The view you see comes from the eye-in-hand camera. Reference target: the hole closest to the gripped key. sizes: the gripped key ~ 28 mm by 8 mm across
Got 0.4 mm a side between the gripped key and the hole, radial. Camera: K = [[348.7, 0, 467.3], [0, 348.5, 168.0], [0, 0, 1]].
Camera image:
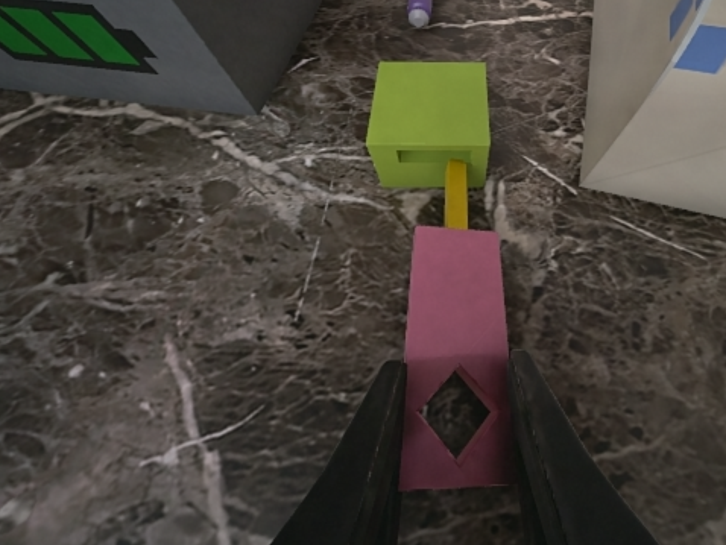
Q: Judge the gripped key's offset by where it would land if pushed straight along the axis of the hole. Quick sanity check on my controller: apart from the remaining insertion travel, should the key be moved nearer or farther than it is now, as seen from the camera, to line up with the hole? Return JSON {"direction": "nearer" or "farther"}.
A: {"direction": "nearer"}
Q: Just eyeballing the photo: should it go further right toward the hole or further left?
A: It should go further left.
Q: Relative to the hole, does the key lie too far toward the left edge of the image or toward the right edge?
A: It lies too far toward the right edge.
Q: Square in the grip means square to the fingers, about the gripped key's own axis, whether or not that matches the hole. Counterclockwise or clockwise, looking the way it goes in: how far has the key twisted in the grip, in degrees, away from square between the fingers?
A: clockwise, 12 degrees
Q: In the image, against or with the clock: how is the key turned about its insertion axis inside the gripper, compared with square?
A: with the clock
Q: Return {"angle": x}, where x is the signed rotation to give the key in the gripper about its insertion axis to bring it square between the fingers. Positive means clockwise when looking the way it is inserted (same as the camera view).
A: {"angle": -12}
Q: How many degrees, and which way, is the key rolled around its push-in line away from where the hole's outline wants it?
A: 11° clockwise.
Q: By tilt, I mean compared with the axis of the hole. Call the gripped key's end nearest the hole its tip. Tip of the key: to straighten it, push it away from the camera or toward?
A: Toward
